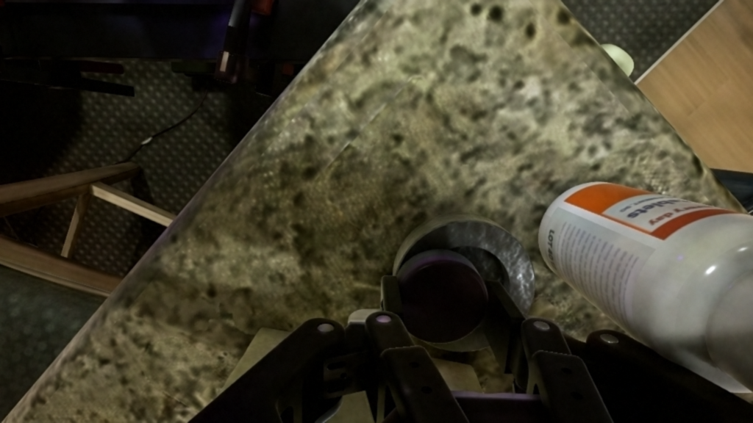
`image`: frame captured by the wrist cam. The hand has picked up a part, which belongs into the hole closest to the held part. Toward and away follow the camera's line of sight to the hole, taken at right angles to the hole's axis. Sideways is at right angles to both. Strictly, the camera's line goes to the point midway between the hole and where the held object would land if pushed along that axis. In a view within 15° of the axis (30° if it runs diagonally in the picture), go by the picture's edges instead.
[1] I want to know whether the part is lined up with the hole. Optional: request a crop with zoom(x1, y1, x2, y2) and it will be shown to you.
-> zoom(310, 130, 550, 370)
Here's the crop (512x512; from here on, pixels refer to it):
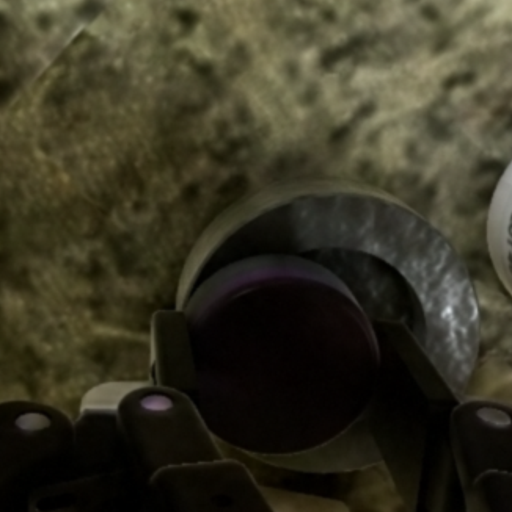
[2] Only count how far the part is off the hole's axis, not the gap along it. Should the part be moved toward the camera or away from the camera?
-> away from the camera
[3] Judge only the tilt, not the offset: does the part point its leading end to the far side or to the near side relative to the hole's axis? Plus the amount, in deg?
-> near side, 3.8 deg
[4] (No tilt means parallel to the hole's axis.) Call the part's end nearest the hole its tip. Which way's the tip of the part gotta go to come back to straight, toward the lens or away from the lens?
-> Away
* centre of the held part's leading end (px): (269,339)
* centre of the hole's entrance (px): (329,339)
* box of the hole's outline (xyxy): [233, 247, 426, 426]
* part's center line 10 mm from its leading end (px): (278,363)
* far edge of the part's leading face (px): (303,413)
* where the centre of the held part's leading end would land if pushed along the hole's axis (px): (268,337)
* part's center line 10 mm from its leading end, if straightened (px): (277,360)
